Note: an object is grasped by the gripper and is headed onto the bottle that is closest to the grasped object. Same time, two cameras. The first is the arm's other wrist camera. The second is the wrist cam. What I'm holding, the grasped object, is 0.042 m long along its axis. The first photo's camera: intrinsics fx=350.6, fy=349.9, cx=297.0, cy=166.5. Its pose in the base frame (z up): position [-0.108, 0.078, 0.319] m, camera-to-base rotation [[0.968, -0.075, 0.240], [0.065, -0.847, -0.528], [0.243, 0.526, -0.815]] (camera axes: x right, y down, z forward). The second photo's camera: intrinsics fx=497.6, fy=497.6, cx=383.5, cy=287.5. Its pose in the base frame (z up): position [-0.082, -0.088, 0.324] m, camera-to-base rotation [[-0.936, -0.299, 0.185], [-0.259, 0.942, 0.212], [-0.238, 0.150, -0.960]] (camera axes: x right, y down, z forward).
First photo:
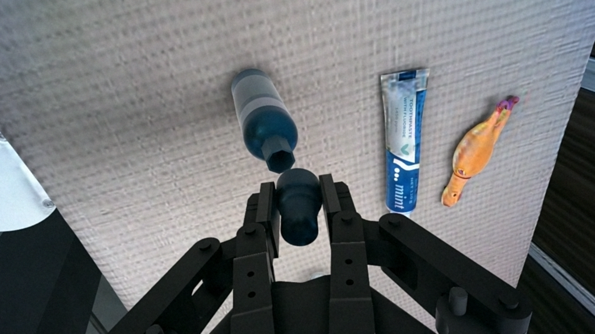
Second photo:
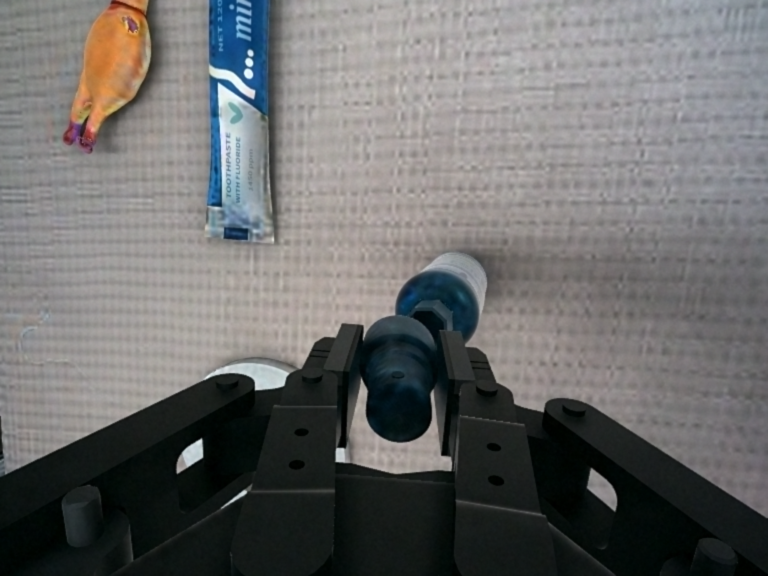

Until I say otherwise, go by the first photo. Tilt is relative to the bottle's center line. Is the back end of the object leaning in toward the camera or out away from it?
toward

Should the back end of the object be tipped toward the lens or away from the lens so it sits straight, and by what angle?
Away from the lens, 9°

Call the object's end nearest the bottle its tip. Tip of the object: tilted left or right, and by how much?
Right by 10°
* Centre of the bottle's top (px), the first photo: (280, 161)
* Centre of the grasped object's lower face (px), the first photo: (298, 186)
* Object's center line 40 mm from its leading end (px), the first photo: (301, 230)
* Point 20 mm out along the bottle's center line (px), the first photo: (287, 178)
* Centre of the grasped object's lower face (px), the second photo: (399, 348)
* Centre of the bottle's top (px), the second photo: (424, 330)
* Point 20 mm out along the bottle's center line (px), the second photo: (415, 343)
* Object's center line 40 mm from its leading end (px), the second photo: (394, 409)
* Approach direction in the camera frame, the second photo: [0.24, -0.15, 0.96]
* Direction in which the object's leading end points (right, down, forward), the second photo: [0.06, -0.28, 0.96]
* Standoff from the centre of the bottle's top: 29.1 mm
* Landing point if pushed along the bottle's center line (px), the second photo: (414, 328)
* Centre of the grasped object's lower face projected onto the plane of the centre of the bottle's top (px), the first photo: (287, 159)
